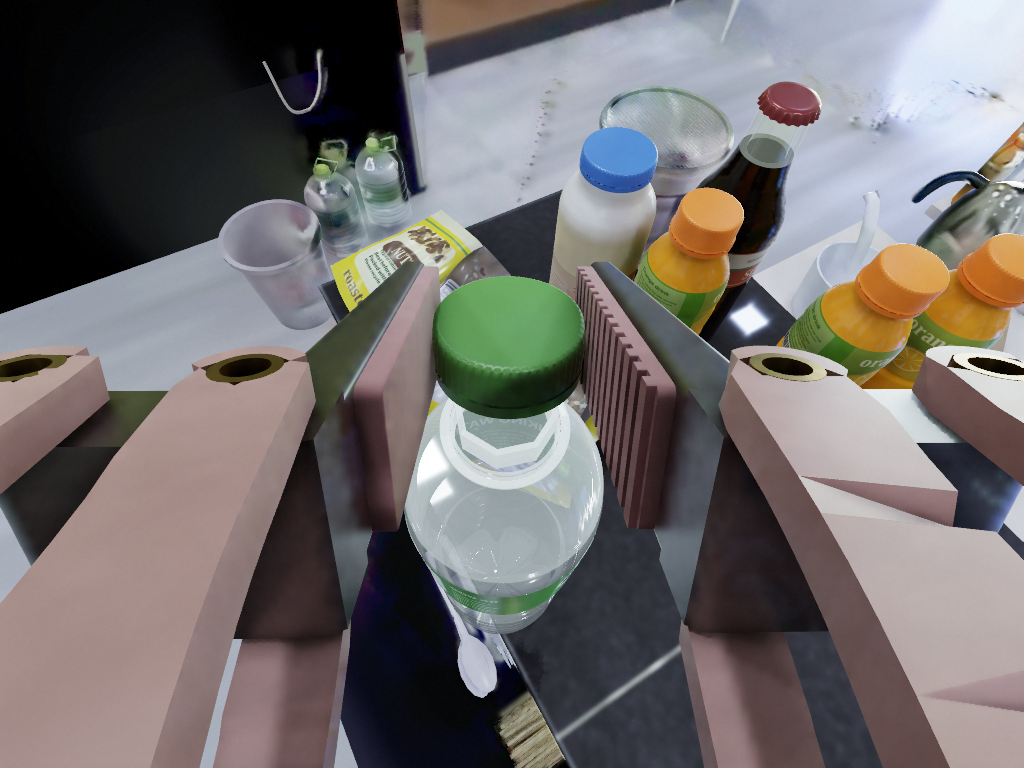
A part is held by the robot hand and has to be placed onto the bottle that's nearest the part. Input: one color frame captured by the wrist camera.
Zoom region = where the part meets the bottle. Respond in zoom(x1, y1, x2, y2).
zoom(370, 210, 670, 510)
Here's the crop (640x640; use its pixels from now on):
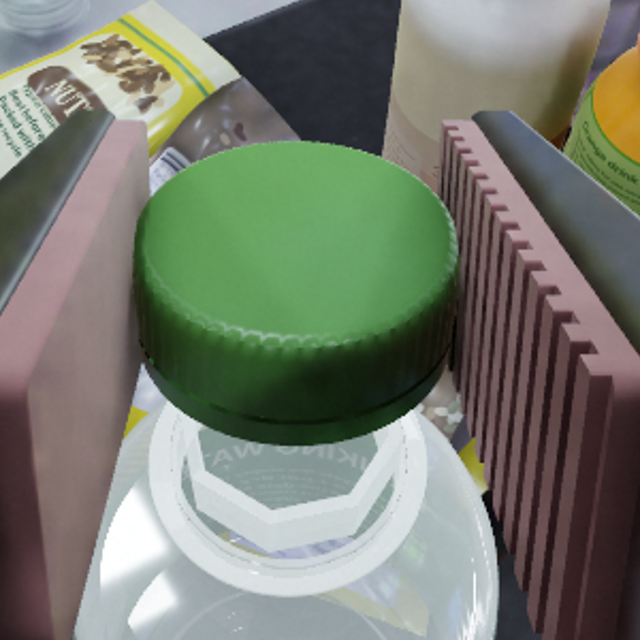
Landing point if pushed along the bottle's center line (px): (292, 401)
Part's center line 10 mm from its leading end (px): (296, 244)
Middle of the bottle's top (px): (289, 417)
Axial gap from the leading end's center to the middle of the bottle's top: 14.9 mm
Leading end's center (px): (294, 327)
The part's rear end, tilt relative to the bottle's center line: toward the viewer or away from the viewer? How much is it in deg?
Away, 15°
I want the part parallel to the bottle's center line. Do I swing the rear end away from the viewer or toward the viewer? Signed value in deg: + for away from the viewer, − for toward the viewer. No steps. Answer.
-15
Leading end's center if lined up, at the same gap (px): (292, 344)
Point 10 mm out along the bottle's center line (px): (291, 370)
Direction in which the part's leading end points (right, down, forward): [-0.02, 0.70, 0.72]
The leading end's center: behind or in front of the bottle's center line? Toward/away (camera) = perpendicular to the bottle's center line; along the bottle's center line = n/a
Behind
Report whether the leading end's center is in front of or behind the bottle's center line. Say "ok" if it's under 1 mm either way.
Behind
